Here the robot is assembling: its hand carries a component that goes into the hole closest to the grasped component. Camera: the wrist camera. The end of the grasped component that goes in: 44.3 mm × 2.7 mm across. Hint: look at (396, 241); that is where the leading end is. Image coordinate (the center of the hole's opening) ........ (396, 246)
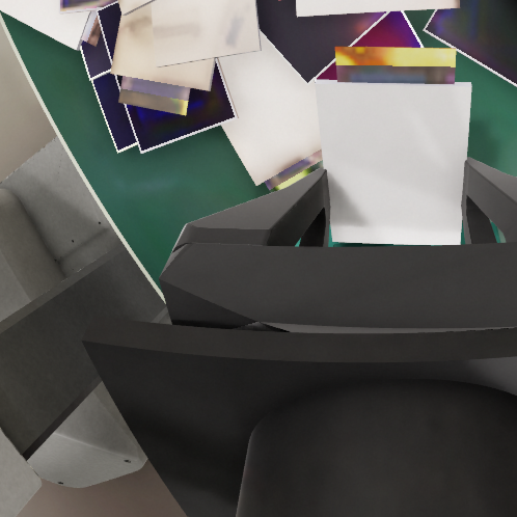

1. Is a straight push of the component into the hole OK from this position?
Not yet. Swing the component's tail end 11° farther from the camera, pivoting on its leading end. Move the component 3 mm farther from the camera. Then slide it straight in.

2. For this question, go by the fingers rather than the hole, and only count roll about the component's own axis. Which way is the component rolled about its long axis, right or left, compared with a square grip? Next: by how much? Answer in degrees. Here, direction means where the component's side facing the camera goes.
left, 4°
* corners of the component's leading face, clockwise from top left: (335, 236), (458, 240), (458, 245), (334, 241)
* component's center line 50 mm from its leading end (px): (394, 122)
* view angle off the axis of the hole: 55°
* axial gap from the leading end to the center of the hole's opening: 4 mm
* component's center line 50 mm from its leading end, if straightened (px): (392, 107)
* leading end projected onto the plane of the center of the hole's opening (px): (396, 251)
